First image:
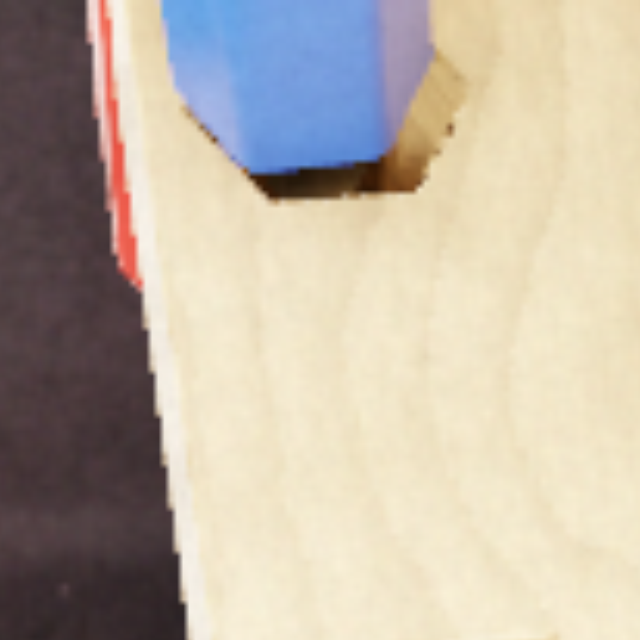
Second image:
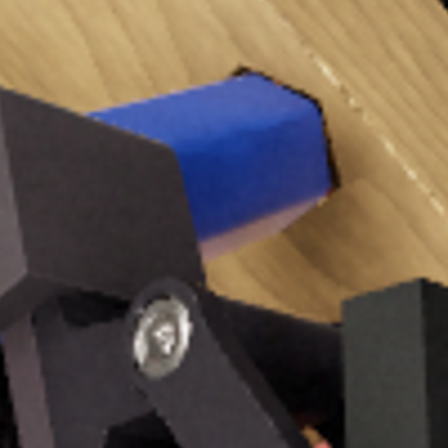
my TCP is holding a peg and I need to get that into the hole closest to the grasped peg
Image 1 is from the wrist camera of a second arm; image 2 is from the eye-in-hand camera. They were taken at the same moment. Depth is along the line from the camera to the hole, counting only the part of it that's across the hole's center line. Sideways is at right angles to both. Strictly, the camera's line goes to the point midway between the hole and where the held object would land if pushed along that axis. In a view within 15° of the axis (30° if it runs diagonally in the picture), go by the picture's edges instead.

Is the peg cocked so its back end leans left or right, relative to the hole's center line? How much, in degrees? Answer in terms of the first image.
left, 2°
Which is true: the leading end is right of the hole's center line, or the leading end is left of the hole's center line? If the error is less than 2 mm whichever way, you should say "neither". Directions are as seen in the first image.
neither
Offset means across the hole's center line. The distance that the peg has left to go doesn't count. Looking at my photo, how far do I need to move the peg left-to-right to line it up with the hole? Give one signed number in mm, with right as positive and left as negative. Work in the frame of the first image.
+1.4 mm
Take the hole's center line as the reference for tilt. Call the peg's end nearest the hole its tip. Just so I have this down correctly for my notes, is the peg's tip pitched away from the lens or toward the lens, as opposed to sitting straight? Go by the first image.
Away
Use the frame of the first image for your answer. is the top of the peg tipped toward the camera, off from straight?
yes
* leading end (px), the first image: [302, 69]
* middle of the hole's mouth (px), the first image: [326, 100]
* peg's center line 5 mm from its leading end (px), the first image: [298, 23]
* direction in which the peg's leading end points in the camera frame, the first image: [-0.04, 0.26, 0.96]
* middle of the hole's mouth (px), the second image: [262, 148]
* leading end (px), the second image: [265, 152]
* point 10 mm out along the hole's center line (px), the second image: [218, 182]
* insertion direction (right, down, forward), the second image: [0.45, -0.29, 0.84]
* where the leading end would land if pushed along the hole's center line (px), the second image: [275, 145]
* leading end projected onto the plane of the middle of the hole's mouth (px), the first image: [303, 94]
